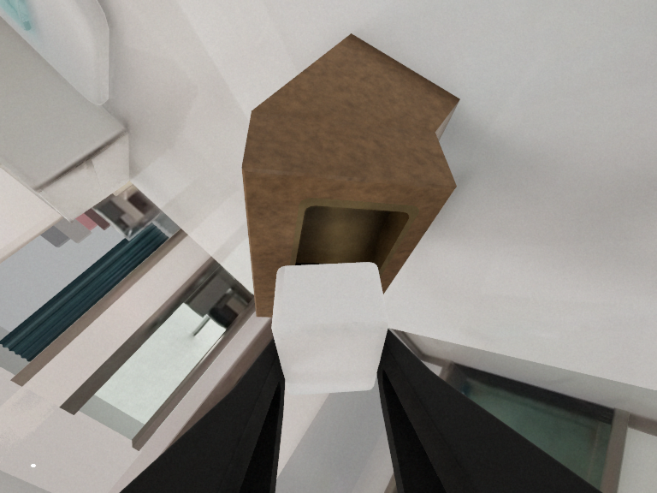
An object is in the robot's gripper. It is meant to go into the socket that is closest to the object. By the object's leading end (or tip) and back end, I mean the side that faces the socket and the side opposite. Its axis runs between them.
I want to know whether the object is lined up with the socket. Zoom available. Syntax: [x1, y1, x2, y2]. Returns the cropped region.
[230, 120, 500, 390]
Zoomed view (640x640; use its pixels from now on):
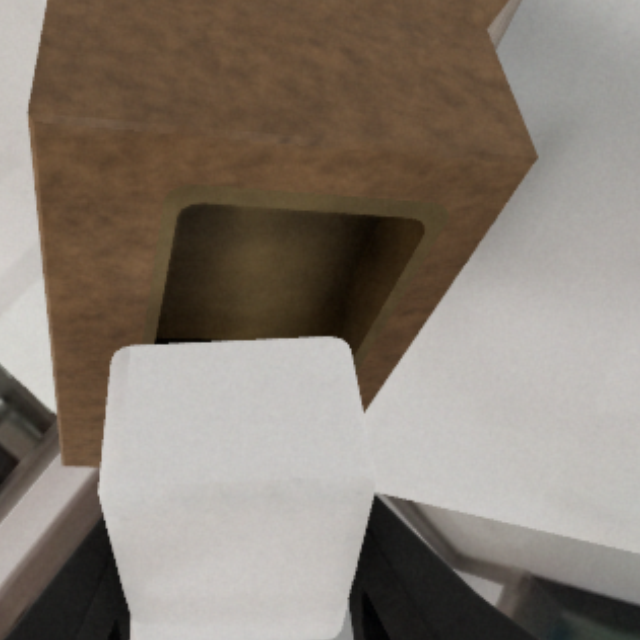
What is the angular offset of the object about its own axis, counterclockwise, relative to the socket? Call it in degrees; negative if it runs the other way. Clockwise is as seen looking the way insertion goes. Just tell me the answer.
10
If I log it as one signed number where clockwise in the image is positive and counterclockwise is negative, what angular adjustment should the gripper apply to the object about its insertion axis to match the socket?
10°
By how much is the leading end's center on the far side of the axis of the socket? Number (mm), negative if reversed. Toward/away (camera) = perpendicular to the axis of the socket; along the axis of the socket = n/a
8
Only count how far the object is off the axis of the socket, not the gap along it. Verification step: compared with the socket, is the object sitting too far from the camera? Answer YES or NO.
YES
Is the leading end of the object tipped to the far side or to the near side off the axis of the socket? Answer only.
Far side
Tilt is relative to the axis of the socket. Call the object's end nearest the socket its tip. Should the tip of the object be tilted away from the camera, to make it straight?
No
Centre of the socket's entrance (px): (265, 323)
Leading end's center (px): (230, 444)
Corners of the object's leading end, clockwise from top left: (101, 341), (350, 329), (323, 516), (144, 525)
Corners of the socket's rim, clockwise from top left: (170, 200), (432, 219), (327, 402), (145, 397)
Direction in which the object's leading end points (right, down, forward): [-0.04, -0.72, 0.69]
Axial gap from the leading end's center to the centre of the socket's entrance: 18 mm
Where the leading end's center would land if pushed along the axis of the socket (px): (226, 350)
